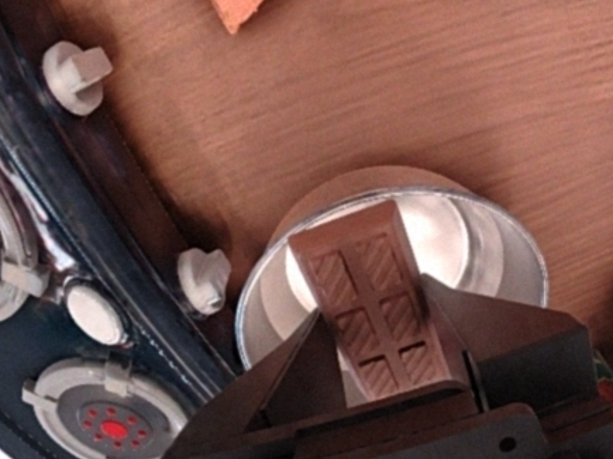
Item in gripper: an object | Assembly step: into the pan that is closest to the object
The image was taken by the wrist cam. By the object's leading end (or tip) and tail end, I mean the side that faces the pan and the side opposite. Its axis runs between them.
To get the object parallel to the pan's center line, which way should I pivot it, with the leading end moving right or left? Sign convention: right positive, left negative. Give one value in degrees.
0
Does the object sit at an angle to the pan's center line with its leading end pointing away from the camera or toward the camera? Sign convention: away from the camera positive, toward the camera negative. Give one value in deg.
6
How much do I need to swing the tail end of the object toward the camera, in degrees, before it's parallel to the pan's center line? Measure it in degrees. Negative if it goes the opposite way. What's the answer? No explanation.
-6
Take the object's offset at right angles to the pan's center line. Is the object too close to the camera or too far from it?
Too close
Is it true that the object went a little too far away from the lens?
No
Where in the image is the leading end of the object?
(374, 304)
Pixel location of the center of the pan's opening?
(400, 335)
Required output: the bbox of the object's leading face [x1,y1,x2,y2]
[285, 196, 447, 388]
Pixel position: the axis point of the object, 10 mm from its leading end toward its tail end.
(379, 322)
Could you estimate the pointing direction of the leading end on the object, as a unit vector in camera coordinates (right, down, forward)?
[-0.13, -0.46, 0.88]
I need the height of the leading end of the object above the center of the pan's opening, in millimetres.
6
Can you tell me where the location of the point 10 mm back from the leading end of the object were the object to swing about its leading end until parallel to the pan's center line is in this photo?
(379, 324)
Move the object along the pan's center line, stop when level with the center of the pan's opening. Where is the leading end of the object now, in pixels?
(372, 293)
